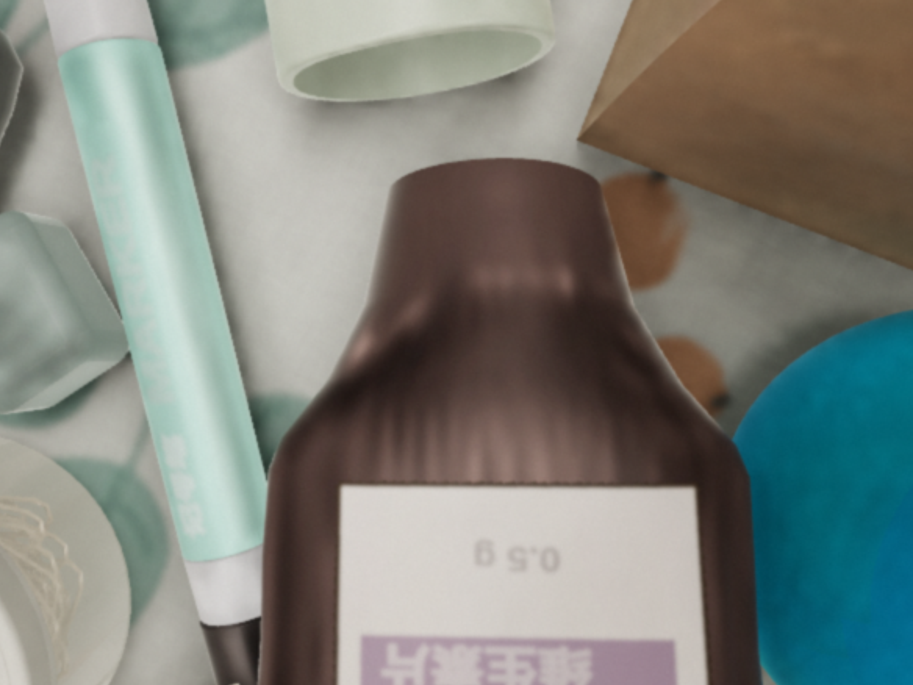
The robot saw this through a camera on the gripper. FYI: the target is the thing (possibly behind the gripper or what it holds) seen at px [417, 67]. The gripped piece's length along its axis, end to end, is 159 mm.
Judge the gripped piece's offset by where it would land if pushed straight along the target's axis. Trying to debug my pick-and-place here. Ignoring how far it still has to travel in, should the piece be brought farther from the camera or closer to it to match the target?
Closer
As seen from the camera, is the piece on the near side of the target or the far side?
far
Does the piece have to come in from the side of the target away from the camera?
Yes
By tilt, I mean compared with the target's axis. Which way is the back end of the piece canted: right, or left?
It's canted left.
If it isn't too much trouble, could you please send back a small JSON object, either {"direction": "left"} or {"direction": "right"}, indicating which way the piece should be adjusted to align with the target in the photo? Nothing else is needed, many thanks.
{"direction": "left"}
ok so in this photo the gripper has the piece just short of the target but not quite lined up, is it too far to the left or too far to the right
too far to the right
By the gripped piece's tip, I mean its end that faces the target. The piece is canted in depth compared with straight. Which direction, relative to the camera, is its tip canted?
Away from the camera
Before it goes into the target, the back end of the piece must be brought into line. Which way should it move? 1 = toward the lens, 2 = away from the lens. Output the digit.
2
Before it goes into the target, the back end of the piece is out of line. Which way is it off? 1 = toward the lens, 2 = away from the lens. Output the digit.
1
